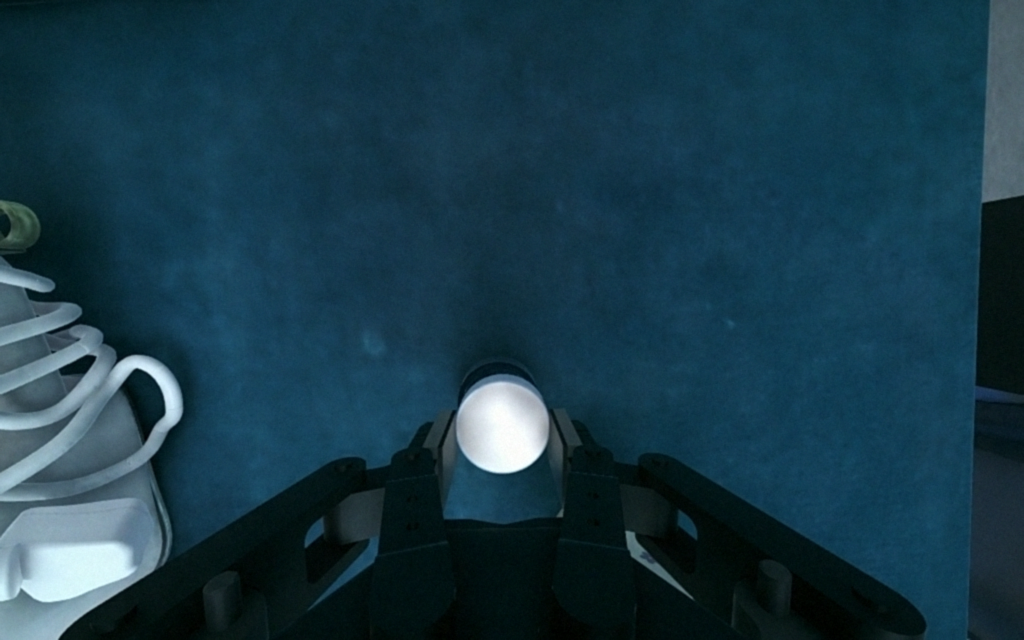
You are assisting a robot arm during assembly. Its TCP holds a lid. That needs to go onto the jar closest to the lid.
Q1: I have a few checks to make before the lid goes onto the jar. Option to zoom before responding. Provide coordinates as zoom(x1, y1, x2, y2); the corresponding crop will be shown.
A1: zoom(450, 320, 600, 470)
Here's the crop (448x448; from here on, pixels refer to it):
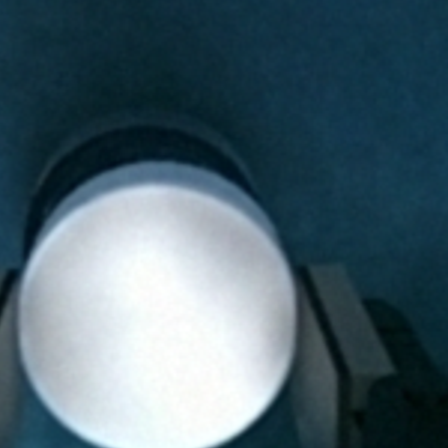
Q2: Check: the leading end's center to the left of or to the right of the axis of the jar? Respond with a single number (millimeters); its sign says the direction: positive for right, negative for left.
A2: 1.9
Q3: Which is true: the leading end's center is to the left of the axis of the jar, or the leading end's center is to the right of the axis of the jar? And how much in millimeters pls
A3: 1.9 mm right
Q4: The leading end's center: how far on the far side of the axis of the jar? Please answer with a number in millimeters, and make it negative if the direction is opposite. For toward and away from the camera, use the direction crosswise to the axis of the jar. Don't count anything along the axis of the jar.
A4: 0.4
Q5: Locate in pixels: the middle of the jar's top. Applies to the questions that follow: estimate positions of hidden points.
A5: [145, 269]
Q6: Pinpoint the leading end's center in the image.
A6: [158, 292]
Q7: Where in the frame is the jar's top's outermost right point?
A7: [259, 267]
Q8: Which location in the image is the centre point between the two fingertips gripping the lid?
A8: [158, 348]
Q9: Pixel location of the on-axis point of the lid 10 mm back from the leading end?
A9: [158, 316]
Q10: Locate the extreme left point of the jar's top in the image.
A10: [30, 272]
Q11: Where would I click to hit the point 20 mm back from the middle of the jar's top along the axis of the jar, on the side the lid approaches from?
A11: [145, 317]
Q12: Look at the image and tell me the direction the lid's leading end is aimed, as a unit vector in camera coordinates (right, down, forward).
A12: [-0.02, -0.08, 1.00]
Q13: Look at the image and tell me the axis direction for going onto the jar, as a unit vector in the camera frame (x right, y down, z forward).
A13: [-0.04, -0.08, 1.00]
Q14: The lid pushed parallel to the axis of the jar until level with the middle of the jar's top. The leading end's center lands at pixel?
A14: [157, 272]
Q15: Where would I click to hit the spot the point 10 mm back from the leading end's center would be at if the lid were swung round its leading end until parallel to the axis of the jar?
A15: [158, 317]
